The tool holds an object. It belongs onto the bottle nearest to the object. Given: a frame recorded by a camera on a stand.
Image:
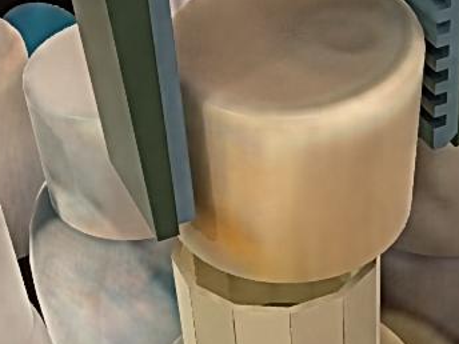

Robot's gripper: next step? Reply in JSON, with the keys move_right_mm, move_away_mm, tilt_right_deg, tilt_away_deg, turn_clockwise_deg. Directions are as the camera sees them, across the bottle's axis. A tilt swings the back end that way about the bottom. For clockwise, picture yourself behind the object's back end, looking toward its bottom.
{"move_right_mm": -2.4, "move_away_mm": -6.0, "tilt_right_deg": -2, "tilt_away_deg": 4, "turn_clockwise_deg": 0}
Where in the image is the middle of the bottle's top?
(274, 242)
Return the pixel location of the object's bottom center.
(286, 197)
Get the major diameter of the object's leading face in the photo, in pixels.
244 px
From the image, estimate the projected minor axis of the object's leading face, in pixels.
164 px
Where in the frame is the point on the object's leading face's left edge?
(166, 203)
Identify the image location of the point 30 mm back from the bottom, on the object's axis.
(285, 48)
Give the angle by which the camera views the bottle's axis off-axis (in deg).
49.4°
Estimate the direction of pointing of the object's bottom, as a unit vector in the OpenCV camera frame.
[0.13, 0.69, 0.71]
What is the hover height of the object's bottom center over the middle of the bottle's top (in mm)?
4.3 mm
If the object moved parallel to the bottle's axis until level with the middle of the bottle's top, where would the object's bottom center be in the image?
(288, 218)
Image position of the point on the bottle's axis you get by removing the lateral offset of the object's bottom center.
(273, 222)
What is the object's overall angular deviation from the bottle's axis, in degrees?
5.0°
